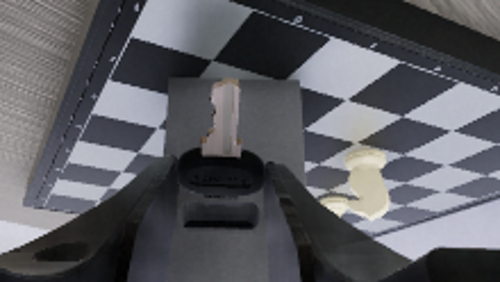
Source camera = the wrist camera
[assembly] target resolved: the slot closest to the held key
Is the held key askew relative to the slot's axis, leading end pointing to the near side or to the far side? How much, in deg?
Near side, 1°
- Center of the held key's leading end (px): (220, 190)
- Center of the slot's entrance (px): (218, 214)
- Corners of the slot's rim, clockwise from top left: (178, 200), (259, 202), (259, 229), (176, 227)
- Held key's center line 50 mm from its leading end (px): (222, 113)
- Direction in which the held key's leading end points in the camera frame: [-0.01, 0.46, 0.89]
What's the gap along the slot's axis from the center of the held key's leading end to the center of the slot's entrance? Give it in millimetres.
Can't tell exactly at this size: about 16 to 36 mm. A closer look would settle it.
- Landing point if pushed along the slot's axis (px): (220, 219)
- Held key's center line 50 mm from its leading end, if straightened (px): (222, 118)
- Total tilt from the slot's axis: 1°
